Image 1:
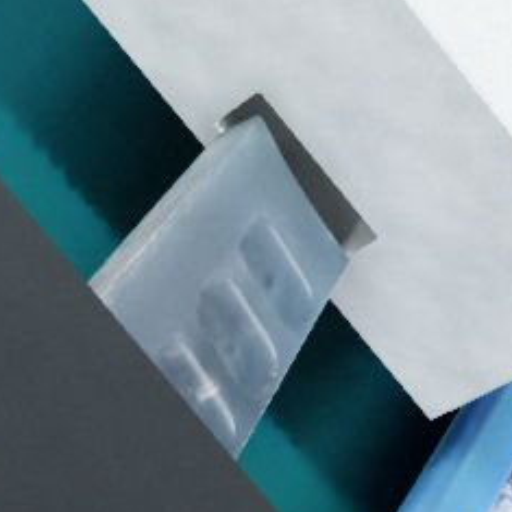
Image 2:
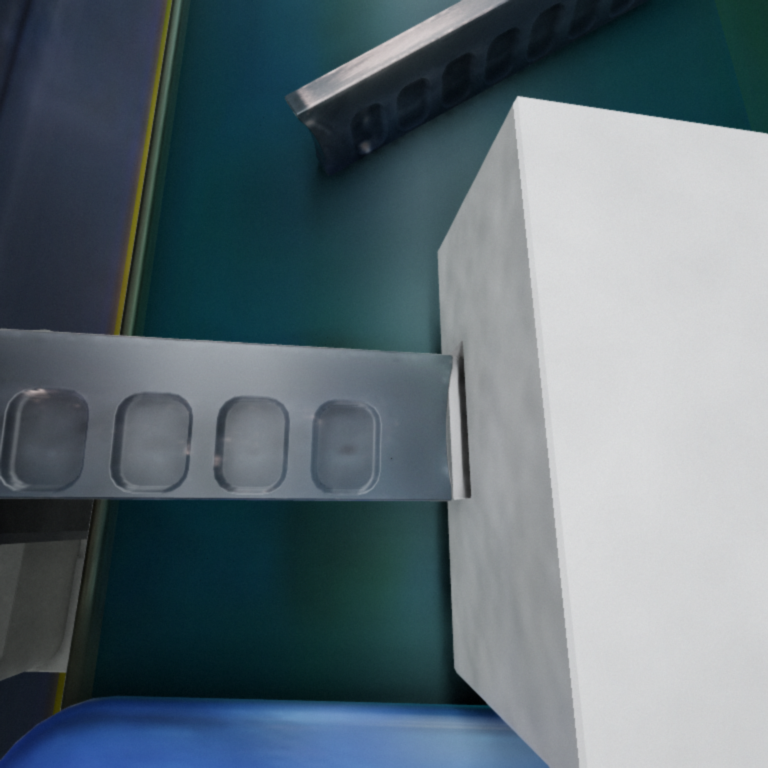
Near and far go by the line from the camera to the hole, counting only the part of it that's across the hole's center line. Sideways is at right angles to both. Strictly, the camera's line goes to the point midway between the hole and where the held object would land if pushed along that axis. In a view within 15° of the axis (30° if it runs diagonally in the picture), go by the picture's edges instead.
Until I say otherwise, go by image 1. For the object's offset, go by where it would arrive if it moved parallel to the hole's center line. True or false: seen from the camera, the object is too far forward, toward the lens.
False
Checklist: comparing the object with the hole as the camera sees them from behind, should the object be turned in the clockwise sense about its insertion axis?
No
